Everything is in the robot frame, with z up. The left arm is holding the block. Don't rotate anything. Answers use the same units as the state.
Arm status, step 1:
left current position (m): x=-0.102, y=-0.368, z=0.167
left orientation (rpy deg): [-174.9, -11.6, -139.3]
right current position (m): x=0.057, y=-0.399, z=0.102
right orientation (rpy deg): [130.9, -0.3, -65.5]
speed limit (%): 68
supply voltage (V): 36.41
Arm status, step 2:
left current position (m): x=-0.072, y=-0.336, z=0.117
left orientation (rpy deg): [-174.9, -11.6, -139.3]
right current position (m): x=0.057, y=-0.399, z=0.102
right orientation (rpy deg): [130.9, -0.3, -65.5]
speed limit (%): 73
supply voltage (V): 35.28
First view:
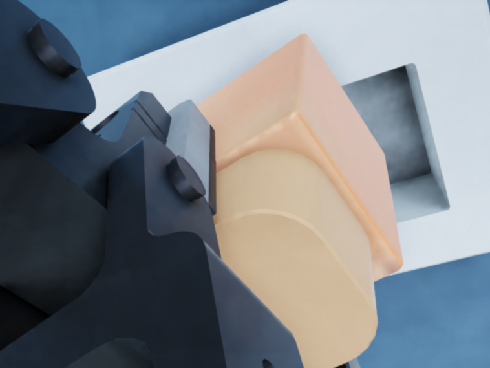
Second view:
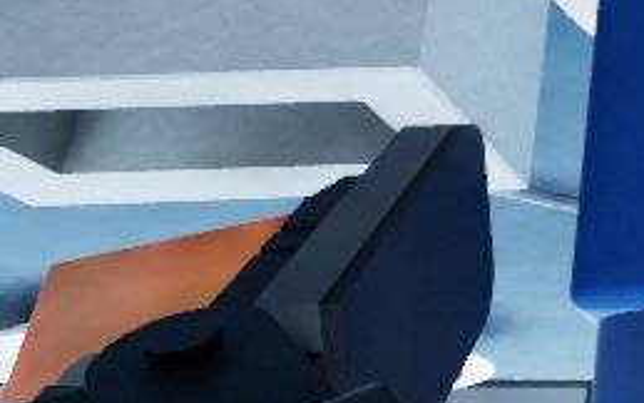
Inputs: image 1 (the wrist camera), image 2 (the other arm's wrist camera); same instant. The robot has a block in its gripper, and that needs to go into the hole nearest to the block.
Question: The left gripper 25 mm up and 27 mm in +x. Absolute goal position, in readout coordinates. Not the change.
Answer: x=-0.045, y=-0.336, z=0.142
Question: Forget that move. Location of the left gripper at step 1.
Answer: x=-0.102, y=-0.368, z=0.167
